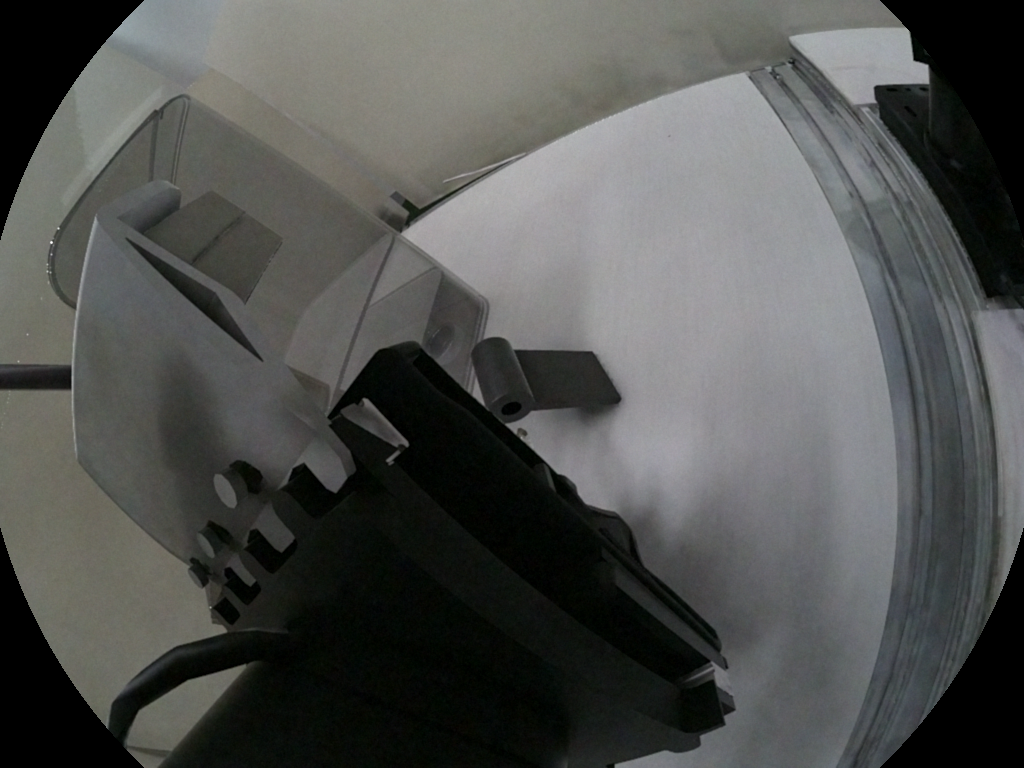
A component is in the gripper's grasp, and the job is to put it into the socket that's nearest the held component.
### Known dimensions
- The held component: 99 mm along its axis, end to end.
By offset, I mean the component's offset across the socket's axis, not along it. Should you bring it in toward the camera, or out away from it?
In toward the camera

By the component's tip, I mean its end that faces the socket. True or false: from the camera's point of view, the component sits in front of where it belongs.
False

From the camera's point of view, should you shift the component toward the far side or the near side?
The near side
